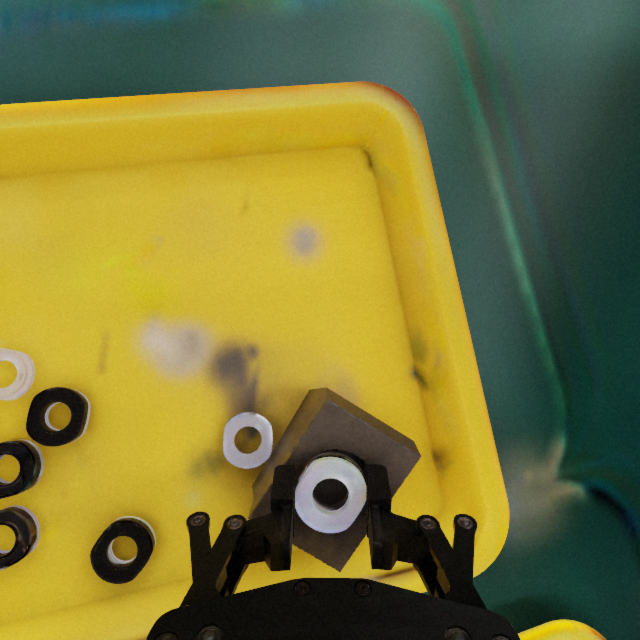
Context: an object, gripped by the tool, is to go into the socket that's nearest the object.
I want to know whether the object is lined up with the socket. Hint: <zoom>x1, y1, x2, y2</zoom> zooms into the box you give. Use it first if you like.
<zoom>220, 390, 390, 560</zoom>
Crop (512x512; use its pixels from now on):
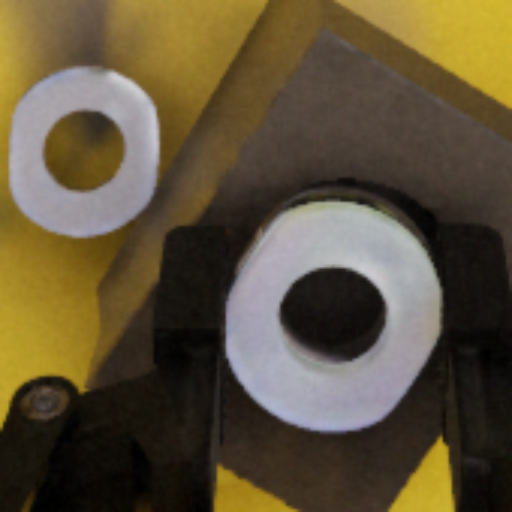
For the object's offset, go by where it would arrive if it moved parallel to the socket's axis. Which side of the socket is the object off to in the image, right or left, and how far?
Left, 2.0 mm
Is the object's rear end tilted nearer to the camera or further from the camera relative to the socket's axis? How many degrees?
Nearer, 7 deg
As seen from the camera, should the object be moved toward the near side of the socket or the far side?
far
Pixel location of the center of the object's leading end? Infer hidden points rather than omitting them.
(331, 290)
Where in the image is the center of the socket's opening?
(347, 287)
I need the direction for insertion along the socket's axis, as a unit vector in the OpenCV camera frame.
[0.01, -0.15, 0.99]
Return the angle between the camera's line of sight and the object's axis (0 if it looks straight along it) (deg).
21 deg
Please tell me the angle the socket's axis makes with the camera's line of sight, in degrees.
28 deg
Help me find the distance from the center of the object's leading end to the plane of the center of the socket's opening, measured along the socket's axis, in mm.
8.6 mm
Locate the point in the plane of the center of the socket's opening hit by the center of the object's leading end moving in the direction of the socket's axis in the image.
(330, 259)
